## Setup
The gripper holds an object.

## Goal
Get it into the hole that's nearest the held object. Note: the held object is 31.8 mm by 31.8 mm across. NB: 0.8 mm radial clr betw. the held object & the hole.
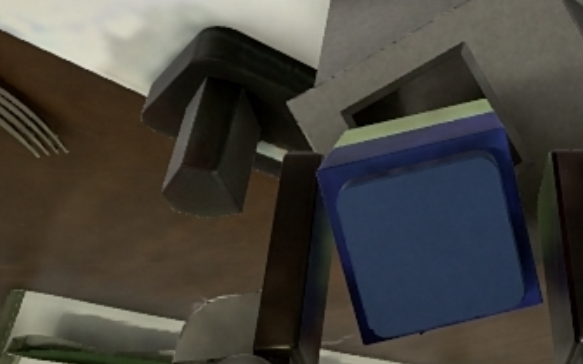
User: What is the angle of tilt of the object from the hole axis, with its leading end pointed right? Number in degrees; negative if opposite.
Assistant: 0
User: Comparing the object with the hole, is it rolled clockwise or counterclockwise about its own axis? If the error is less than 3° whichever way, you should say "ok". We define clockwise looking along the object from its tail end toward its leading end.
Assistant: Clockwise
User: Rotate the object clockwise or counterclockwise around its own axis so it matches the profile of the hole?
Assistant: Counterclockwise
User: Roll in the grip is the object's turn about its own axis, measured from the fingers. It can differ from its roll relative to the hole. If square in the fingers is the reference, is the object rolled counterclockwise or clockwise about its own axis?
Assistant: Counterclockwise
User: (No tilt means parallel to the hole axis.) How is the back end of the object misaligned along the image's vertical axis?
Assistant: Tilted down
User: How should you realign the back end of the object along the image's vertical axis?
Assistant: Tilt it up
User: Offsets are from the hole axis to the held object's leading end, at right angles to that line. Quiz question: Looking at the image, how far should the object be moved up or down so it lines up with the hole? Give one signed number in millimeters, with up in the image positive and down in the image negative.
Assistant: +10.0 mm
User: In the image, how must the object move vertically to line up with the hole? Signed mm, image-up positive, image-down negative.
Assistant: +10.0 mm
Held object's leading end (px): (432, 183)
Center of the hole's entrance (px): (438, 138)
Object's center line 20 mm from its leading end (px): (432, 208)
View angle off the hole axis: 1°
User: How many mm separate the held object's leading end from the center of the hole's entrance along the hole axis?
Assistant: Can't tell exactly from nearly end-on: probably 3 to 20 mm. A side view would settle it.
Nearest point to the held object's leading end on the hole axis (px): (438, 138)
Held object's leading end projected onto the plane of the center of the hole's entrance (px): (432, 181)
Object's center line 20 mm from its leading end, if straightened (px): (432, 189)
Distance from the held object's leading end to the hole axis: 10.1 mm
